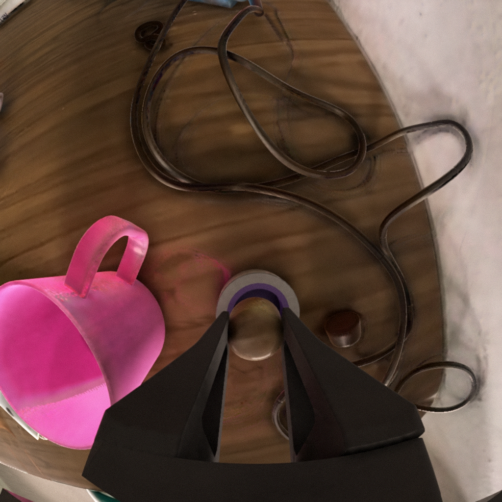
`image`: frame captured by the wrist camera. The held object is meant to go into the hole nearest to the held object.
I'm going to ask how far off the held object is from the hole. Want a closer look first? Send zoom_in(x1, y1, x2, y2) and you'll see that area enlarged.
zoom_in(190, 270, 320, 400)
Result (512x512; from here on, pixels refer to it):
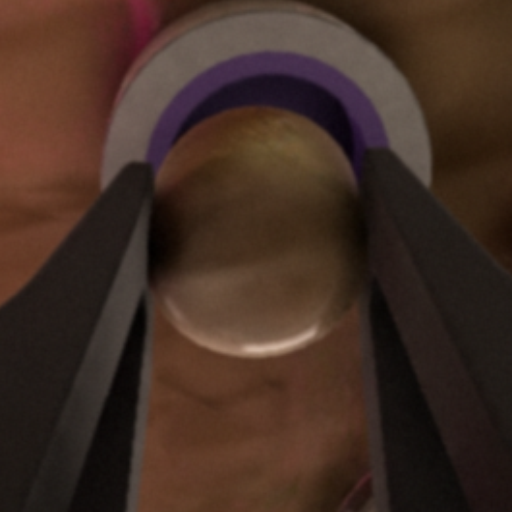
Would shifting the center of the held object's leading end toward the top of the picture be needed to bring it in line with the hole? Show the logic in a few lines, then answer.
Leading end at [254, 203], hole at [268, 175]
Gap along the axis ≈ 24.4 mm
Pushed straight in, it lands at [242, 157]
Its miss has a component of 17.9 px toward the top of the picture
Scale that way ≈ 6.33 px/mm
Offset = 17.9 / 6.33 = 2.8 mm
Answer: no
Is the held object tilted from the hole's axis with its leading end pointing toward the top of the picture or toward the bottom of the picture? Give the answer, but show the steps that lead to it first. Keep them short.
Leading end at [254, 203]
20 mm back along its center line: [256, 262]
If it were straight, that would be at [267, 254]
The difference has a component of 7.4 px toward the bottom of the picture
At about 8.55 px/mm, that's 7.4 / 8.55 = 0.9 mm
Its rear end leans asin(0.9 / 20) = 3° that way, so its leading end points toward the top of the picture
Answer: up
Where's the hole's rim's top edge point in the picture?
[269, 73]
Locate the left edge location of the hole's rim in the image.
[163, 176]
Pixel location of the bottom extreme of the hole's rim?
[267, 272]
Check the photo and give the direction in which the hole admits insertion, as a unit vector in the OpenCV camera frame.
[-0.06, -0.01, 1.00]
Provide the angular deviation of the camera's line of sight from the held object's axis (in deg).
19 degrees
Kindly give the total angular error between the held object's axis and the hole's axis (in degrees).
4 degrees
